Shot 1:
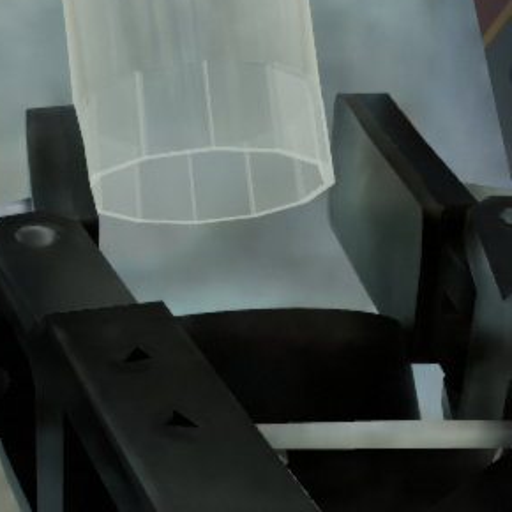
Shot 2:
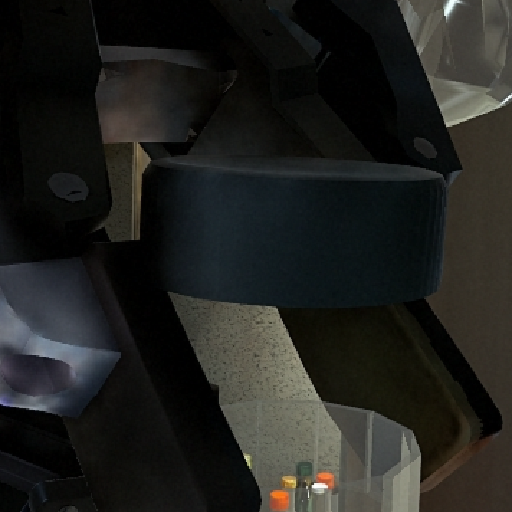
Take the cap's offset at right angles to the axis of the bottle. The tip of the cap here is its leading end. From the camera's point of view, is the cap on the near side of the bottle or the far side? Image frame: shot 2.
The far side.
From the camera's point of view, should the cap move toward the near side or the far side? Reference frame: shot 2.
Toward the near side.
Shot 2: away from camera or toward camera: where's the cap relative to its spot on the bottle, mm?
away from camera, 4 mm
